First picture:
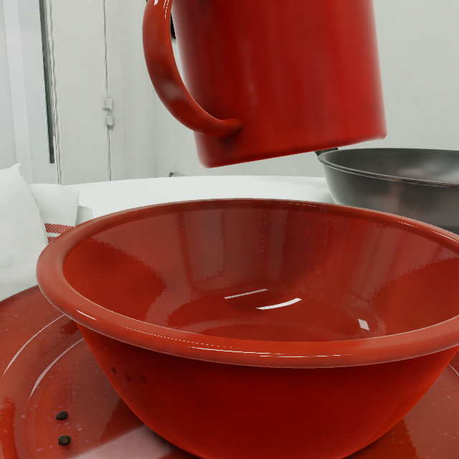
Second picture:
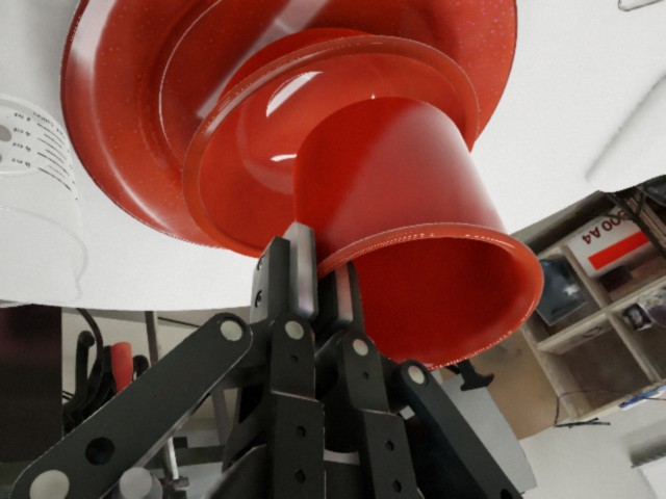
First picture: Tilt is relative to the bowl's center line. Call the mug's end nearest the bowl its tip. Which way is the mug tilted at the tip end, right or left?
Right
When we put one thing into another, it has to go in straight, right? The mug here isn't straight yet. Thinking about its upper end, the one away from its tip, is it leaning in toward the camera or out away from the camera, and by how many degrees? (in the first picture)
Out away from the camera, 7 degrees.
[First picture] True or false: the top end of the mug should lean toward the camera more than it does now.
True
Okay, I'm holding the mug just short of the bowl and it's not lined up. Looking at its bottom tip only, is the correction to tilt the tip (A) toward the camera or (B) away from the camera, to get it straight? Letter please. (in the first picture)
B
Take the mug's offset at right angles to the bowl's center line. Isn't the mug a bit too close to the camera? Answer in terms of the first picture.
No
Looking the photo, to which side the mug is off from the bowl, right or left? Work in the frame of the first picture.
Right
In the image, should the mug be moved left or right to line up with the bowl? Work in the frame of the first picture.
Left
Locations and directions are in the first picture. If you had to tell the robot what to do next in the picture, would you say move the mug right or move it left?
I'd say move it left.
